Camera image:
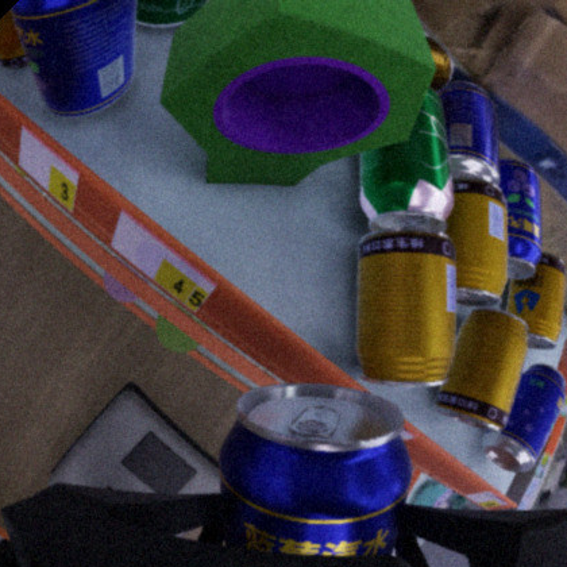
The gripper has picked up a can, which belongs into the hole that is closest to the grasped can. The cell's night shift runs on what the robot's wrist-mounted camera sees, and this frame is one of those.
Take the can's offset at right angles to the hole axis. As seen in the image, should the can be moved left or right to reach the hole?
Right
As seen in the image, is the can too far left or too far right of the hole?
Too far left
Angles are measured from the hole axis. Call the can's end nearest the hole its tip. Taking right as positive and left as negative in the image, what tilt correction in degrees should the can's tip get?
-10°
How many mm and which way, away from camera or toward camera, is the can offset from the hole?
22.4 mm toward the camera.
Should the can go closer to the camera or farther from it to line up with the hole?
Farther
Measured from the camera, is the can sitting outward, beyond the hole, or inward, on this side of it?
Inward
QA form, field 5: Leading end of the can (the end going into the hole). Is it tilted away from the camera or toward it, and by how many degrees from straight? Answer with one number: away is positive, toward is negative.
-2°
